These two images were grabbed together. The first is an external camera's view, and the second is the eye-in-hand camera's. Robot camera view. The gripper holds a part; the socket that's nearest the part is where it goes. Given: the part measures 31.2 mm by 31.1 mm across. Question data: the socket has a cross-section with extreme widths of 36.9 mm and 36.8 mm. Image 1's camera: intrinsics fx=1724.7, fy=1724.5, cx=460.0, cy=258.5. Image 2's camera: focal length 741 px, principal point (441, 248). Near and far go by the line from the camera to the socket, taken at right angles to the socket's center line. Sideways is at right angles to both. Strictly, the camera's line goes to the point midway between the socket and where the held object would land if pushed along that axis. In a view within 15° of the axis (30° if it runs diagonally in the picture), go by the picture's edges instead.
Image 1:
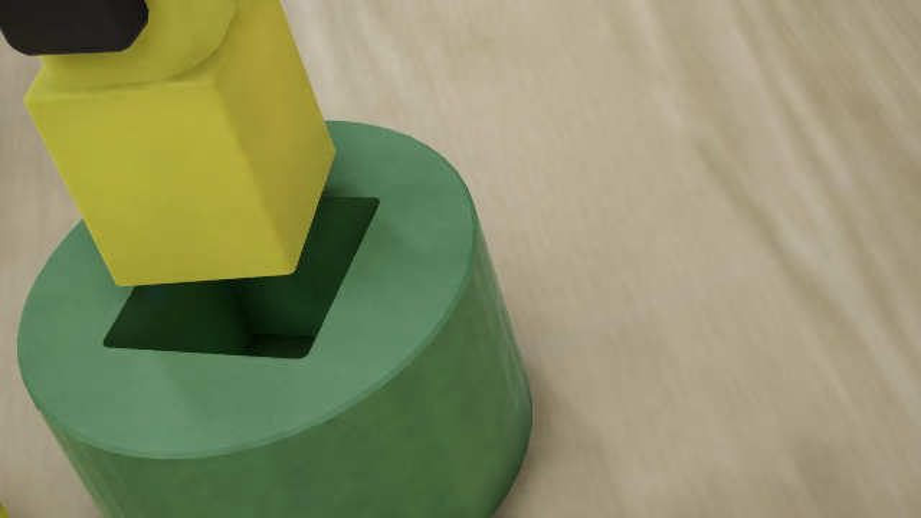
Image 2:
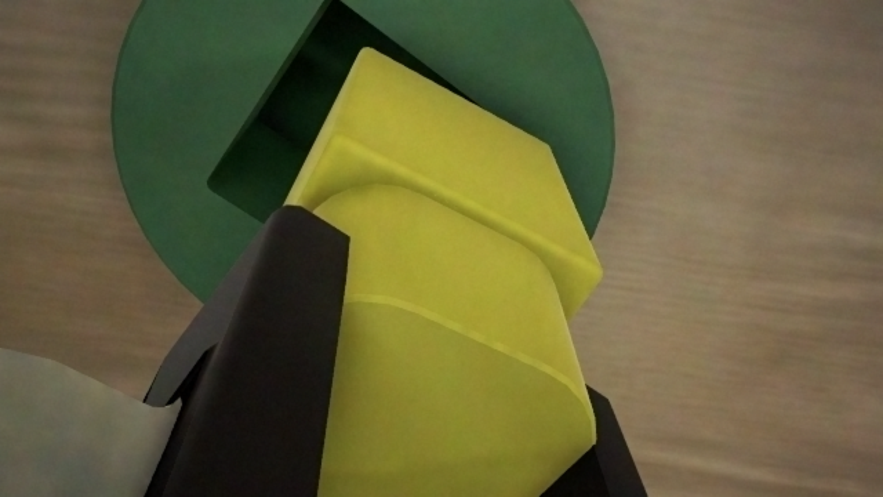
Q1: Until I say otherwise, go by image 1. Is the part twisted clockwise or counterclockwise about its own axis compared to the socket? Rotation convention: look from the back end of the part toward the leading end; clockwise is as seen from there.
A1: Counterclockwise

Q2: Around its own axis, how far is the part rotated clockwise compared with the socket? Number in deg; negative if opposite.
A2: -8
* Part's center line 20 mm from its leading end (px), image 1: (187, 121)

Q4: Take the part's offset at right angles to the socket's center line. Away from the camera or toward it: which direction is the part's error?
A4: Away from the camera.

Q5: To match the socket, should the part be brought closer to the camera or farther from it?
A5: Closer
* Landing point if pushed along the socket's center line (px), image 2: (412, 171)
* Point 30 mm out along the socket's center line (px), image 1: (181, 129)
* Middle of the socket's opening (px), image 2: (363, 164)
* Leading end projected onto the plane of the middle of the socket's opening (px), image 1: (239, 241)
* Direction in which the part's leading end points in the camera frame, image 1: [0.24, 0.74, 0.63]

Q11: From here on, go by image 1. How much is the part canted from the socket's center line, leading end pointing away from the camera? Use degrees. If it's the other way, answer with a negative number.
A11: -2

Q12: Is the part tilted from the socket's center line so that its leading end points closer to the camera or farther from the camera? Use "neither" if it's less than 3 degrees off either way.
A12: neither
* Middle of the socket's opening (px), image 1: (243, 270)

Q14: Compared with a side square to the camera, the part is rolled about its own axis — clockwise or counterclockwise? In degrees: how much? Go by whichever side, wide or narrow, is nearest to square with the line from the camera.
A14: 30 degrees clockwise
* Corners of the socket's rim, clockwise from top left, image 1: (189, 193), (382, 197), (305, 359), (99, 347)
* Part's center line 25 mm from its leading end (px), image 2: (406, 265)
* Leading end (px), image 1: (228, 217)

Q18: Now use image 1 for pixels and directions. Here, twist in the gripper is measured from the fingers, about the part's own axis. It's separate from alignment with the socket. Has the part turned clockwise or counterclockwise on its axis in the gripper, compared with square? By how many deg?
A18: 8 degrees counterclockwise
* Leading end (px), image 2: (410, 185)
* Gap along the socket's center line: 5.5 mm
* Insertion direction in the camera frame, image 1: [0.23, 0.72, 0.65]
